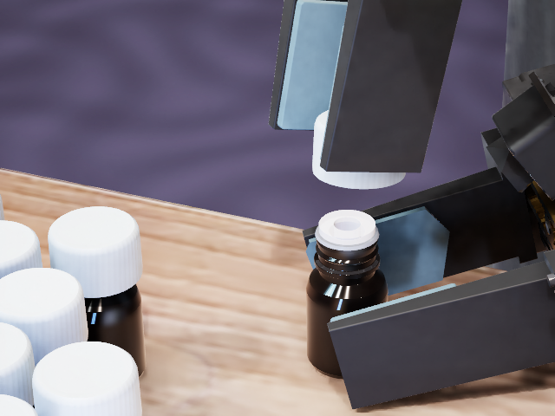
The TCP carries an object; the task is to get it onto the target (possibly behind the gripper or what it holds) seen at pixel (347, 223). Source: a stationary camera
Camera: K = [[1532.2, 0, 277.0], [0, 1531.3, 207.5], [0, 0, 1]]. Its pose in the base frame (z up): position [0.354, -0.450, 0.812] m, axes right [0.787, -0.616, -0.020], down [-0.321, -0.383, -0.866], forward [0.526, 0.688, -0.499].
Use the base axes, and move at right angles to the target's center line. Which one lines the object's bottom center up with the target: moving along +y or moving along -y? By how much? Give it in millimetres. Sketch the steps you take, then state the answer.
Move right ≈ -3.4 mm, along [0.76, -0.65, 0.00]
Move farther from the camera ≈ 0.2 mm, along [0.65, 0.76, 0.00]
y: -3.4 × -0.65 + 0.2 × 0.76 = 2.4 mm
Answer: 2.4 mm +y

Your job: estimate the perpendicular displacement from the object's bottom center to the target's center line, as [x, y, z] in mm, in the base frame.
[-2.5, 2.4, 0.0]

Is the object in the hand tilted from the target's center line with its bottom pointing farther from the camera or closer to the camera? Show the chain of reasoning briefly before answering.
Bottom at (359, 171)
10 mm back along its center line: (360, 139)
If it were straight, that would be at (359, 141)
The difference has a component of 2.0 px farther from the camera
At about 1.6 px/mm, that's 2.0 / 1.6 = 1.2 mm
Its top leans asin(1.2 / 10) = 7° that way, so its bottom points closer to the camera
Answer: Closer

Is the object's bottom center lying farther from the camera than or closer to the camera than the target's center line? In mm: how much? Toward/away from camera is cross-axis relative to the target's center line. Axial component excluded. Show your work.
Bottom at (359, 171), target at (347, 223)
Gap along the axis ≈ 17.8 mm
Pushed straight on, it lands at (358, 224)
Its miss has a component of 0.3 px closer to the camera
Scale that way ≈ 1.71 px/mm
Offset = 0.3 / 1.71 = 0.2 mm
Answer: 0.2 mm closer

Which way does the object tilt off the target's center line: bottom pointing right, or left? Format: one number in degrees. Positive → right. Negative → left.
-2
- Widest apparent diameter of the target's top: 58 px
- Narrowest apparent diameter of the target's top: 29 px
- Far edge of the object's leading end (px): (358, 154)
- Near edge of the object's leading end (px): (359, 189)
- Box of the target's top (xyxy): [318, 209, 376, 238]
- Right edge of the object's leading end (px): (405, 173)
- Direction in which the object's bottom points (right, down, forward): [-0.02, 0.92, 0.39]
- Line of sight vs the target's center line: 59 deg
